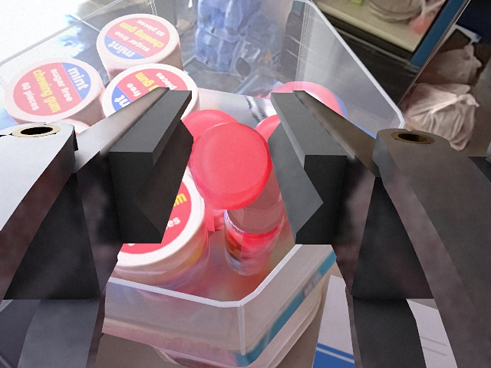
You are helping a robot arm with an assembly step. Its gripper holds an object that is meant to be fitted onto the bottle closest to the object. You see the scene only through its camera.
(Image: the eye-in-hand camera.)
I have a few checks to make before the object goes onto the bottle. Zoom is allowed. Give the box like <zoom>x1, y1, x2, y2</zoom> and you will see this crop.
<zoom>140, 100, 310, 270</zoom>
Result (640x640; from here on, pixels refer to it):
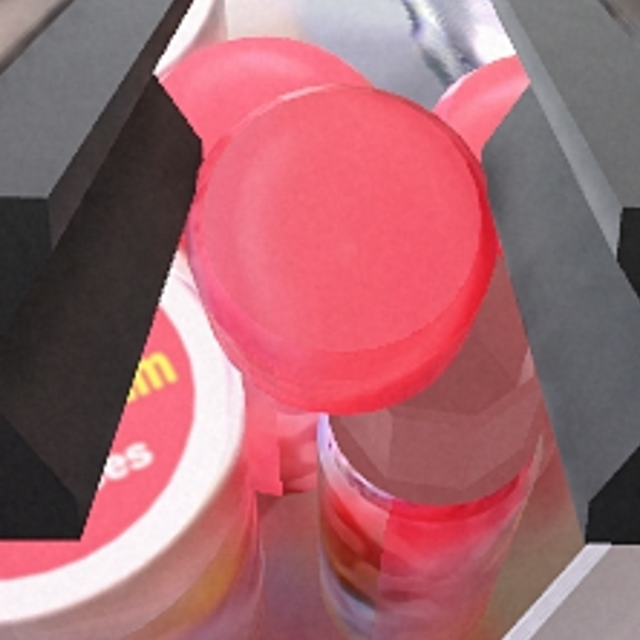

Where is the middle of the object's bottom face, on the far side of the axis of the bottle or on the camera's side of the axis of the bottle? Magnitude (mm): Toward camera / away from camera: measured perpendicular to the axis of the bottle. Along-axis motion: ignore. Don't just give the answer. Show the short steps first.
Bottom at [341, 280], bottle at [448, 332]
Gap along the axis ≈ 7.3 mm
Pushed straight on, it lands at [341, 314]
Its miss has a component of 7.7 px away from the camera
Scale that way ≈ 7.95 px/mm
Offset = 7.7 / 7.95 = 1.0 mm
So: far side, 1.0 mm

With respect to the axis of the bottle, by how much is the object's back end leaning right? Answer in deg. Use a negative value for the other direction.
1

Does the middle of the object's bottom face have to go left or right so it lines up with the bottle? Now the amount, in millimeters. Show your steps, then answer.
Bottom at [341, 280], bottle at [448, 332]
Gap along the axis ≈ 7.3 mm
Pushed straight on, it lands at [341, 314]
Its miss has a component of 108.3 px left
Scale that way ≈ 9.12 px/mm
Offset = 108.3 / 9.12 = 11.9 mm
So: right, 11.9 mm

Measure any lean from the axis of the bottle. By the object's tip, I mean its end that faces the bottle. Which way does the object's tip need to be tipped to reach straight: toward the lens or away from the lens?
Toward the lens, by 14°.

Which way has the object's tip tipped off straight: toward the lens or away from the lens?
Away from the lens, by 14°.

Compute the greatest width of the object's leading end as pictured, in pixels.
275 px

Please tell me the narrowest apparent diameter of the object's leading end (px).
261 px

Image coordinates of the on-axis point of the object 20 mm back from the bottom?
[342, 214]

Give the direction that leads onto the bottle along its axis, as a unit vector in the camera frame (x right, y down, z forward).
[-0.05, 0.49, 0.87]

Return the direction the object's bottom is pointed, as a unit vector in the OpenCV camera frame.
[-0.05, 0.26, 0.96]
